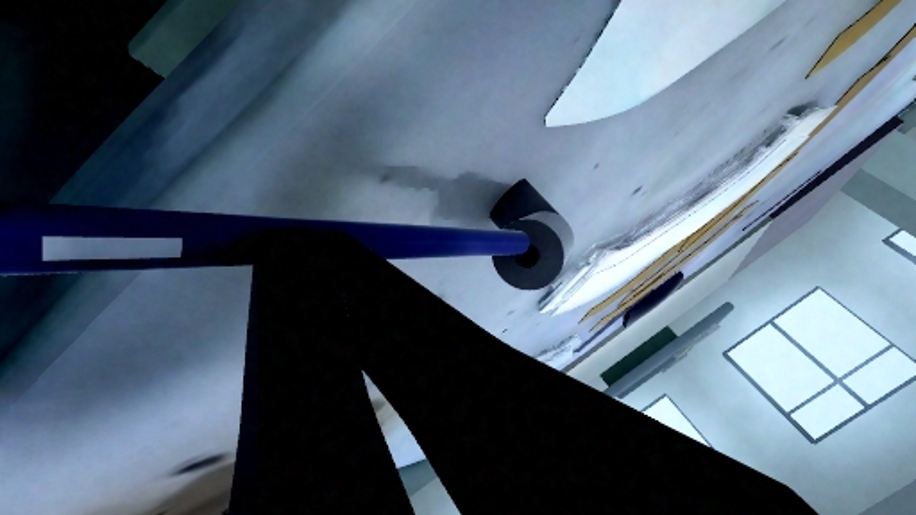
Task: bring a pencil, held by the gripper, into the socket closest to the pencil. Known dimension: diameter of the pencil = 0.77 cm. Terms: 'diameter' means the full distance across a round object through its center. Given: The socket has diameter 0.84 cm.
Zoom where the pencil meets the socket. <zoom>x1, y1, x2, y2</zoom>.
<zoom>430, 160, 610, 340</zoom>
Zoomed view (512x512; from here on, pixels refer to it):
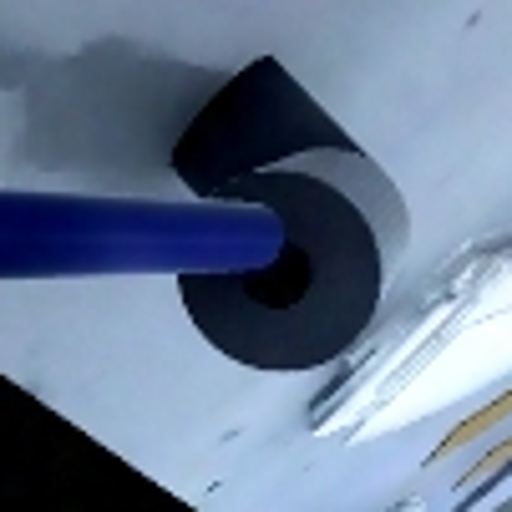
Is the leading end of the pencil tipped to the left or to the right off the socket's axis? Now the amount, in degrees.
17 deg right
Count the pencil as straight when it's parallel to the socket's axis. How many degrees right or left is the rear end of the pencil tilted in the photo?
17° left.
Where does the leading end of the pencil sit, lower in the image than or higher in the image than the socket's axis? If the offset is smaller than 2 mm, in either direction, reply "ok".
Higher
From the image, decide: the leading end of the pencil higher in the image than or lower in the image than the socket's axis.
Higher
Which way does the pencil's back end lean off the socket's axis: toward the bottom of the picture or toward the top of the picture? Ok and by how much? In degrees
7 deg up
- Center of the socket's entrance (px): (275, 273)
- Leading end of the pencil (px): (262, 236)
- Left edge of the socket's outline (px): (240, 271)
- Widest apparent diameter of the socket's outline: 71 px
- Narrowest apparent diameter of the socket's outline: 67 px
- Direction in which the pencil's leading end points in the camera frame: [0.62, -0.03, 0.79]
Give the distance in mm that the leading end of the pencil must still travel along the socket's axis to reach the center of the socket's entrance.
Unclear when looking along the axis: probably 1 to 15 mm. A look from the side would help.
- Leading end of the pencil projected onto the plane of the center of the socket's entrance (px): (270, 230)
